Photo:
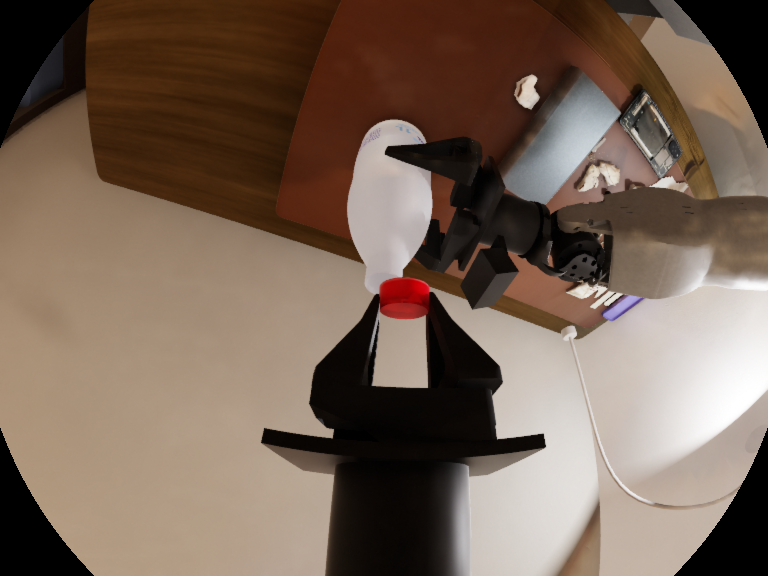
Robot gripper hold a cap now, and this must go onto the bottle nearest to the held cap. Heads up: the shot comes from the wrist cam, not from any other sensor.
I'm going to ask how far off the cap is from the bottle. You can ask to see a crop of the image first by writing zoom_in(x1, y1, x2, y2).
zoom_in(310, 220, 460, 370)
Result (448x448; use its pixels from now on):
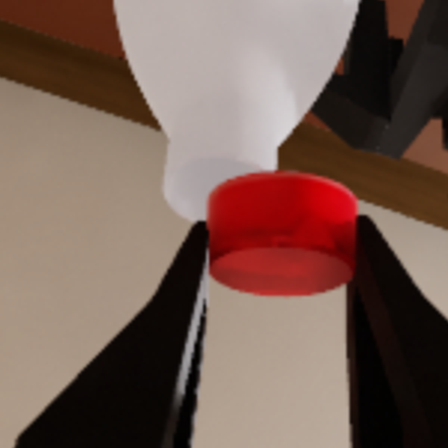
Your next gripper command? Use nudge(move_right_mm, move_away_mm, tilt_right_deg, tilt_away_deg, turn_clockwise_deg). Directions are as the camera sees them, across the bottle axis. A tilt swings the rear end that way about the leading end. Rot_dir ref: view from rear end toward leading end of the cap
nudge(-13.5, 5.6, 0, -15, 0)
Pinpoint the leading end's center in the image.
(282, 204)
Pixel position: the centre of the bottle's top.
(219, 192)
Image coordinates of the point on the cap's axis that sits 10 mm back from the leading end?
(281, 248)
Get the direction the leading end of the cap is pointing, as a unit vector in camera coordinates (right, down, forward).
[0.05, -0.91, 0.42]
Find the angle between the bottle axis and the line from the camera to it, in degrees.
49.6
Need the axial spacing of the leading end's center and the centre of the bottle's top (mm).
7.1
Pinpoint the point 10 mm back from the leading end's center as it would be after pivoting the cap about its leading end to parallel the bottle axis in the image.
(281, 242)
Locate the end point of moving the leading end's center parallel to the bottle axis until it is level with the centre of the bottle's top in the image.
(282, 178)
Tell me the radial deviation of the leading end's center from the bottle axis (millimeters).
14.6
